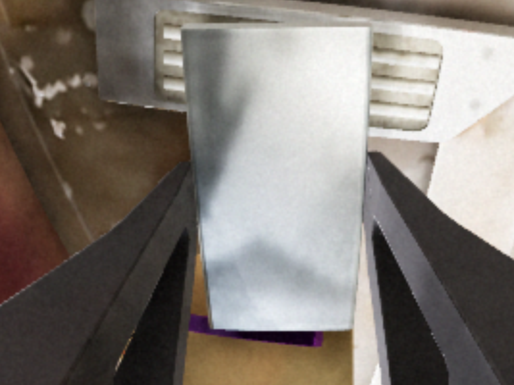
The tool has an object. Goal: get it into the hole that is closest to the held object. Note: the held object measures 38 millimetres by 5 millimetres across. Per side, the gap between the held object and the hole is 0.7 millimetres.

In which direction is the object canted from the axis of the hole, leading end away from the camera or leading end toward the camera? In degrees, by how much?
1 degree away
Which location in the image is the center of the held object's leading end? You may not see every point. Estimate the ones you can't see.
[281, 324]
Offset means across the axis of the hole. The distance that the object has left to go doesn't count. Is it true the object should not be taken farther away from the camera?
No
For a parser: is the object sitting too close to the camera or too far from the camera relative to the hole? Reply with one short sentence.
It is too close to the camera.
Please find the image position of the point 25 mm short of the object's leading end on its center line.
[280, 252]
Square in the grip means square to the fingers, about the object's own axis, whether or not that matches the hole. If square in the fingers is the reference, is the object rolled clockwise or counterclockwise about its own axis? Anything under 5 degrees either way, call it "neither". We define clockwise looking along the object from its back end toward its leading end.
neither
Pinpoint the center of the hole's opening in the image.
[243, 330]
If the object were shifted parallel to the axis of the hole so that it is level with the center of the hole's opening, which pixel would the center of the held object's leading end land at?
[280, 339]
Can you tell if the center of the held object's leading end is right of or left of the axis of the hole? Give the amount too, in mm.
9.9 mm right
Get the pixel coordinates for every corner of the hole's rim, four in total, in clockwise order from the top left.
[177, 312], [316, 330], [315, 346], [171, 327]
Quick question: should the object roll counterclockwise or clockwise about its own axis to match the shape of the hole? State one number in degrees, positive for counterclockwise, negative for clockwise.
-5
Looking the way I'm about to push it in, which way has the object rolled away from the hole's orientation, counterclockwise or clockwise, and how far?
Counterclockwise, 5°.
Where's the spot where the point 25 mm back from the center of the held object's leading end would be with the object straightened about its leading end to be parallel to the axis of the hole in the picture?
[287, 251]
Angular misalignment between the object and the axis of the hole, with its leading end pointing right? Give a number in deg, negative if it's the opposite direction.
4
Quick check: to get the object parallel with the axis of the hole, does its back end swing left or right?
right
